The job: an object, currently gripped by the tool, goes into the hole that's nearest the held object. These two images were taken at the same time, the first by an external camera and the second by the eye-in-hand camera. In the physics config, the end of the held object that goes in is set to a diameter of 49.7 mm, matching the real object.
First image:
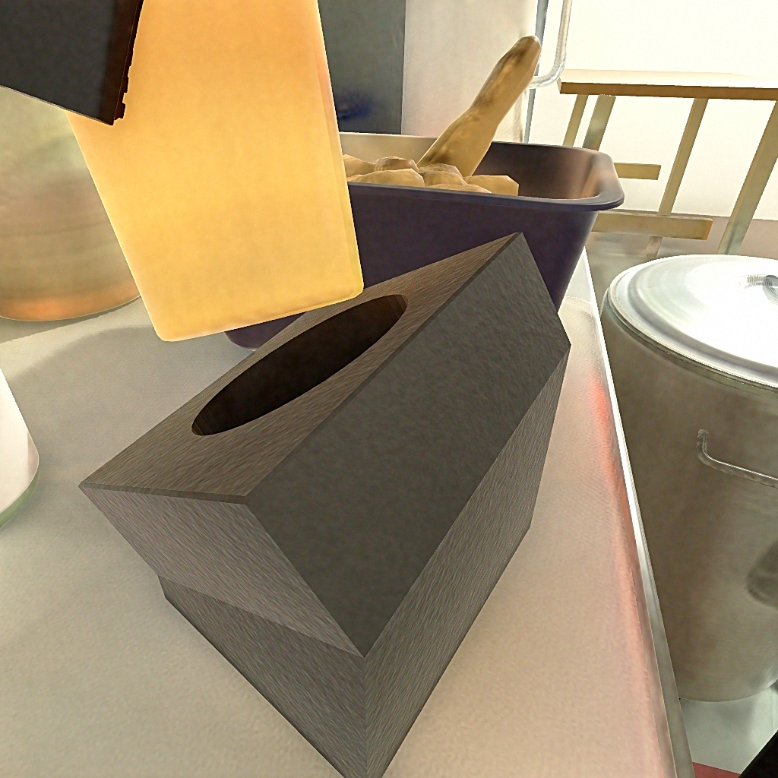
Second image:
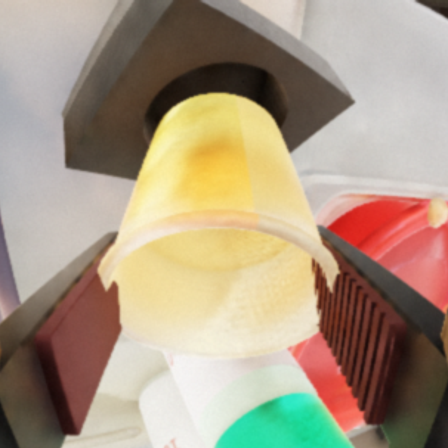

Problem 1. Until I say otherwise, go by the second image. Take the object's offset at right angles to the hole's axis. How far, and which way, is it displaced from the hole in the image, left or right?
3 mm left
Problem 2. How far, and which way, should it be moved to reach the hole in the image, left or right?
3 mm right
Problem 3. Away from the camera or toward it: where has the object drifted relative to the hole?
Away from it
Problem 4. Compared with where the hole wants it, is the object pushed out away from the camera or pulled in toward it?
Pushed out
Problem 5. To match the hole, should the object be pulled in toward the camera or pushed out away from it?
Pulled in
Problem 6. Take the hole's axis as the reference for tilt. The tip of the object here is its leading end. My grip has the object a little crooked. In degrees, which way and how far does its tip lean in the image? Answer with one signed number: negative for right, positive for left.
-10°
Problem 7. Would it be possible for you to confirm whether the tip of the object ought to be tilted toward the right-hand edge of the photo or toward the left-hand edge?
It ought to be tilted toward the left-hand edge.
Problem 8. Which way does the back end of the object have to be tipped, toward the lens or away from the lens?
Away from the lens
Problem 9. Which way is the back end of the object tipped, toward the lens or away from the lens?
Toward the lens
